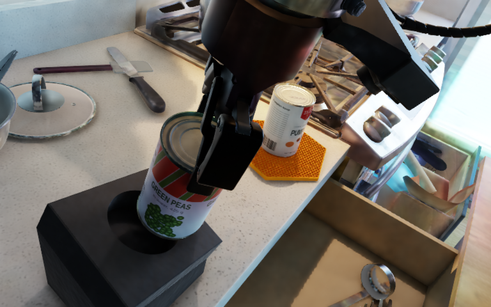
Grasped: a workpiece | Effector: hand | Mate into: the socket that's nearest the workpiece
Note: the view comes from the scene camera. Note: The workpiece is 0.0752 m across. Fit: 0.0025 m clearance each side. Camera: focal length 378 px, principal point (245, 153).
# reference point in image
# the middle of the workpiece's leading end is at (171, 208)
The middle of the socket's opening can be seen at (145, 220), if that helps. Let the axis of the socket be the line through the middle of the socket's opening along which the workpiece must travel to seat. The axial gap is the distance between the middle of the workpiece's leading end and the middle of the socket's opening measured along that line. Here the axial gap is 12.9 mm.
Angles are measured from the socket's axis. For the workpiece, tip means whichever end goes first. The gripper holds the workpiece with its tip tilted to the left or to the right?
The tip is tilted to the right.
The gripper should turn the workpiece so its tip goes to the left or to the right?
So the tip goes to the left.
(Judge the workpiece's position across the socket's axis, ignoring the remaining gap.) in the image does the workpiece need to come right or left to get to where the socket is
left
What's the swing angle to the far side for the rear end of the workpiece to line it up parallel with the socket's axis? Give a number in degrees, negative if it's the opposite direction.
13
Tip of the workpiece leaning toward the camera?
No
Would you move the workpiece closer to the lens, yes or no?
Yes
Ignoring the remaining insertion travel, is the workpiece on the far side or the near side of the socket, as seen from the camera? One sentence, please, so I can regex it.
It is on the far side.
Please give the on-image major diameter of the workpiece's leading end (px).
70 px
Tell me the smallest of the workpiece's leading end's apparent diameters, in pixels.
58 px
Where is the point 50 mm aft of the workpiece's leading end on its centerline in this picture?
(184, 182)
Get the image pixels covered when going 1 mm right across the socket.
1.0
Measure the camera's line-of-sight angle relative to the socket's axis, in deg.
43 degrees
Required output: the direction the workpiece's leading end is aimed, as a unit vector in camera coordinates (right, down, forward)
[-0.38, 0.63, 0.68]
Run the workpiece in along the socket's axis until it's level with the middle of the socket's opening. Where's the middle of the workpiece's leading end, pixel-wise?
(166, 215)
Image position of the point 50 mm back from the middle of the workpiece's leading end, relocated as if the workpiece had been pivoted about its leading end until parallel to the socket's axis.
(193, 179)
